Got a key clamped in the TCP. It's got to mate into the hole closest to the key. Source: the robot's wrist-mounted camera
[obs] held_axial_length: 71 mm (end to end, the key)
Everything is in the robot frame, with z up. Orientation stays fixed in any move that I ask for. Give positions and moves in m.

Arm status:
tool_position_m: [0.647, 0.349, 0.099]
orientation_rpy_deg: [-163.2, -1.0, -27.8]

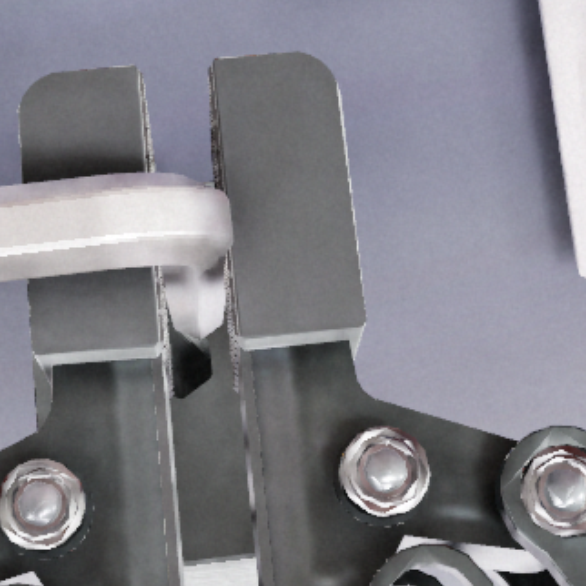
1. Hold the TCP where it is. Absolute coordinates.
[0.647, 0.349, 0.099]
